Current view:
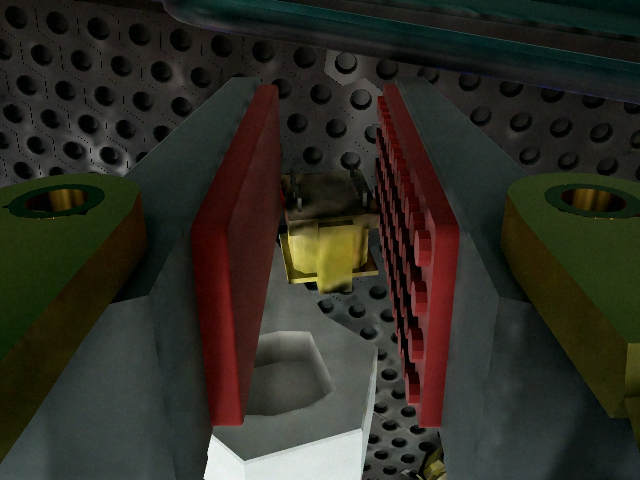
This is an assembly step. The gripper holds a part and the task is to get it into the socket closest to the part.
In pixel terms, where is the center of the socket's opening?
(276,370)

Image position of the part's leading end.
(326,261)

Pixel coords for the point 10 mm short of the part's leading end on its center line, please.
(326,214)

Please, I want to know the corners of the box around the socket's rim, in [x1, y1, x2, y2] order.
[221, 331, 333, 415]

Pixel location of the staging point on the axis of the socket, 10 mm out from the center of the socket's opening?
(274,335)

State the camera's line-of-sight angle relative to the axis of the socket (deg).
44

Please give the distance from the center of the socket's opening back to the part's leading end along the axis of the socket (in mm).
33

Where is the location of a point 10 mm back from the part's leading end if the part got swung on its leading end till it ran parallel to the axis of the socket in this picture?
(326,214)

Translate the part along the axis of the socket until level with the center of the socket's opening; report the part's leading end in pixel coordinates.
(327,387)

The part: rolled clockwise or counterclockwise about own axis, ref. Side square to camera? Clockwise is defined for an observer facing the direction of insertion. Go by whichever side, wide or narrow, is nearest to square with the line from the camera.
Counterclockwise

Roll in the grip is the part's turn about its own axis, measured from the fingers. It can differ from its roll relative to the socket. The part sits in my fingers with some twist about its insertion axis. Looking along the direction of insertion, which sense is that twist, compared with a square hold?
Counterclockwise

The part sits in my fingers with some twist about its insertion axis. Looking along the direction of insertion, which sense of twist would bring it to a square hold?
Clockwise

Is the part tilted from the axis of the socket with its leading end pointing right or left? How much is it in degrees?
0°

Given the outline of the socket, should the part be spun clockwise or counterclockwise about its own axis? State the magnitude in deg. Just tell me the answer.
9° counterclockwise

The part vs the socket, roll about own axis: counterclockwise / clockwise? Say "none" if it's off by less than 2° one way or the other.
Clockwise

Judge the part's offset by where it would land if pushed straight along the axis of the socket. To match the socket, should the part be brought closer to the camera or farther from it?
Farther
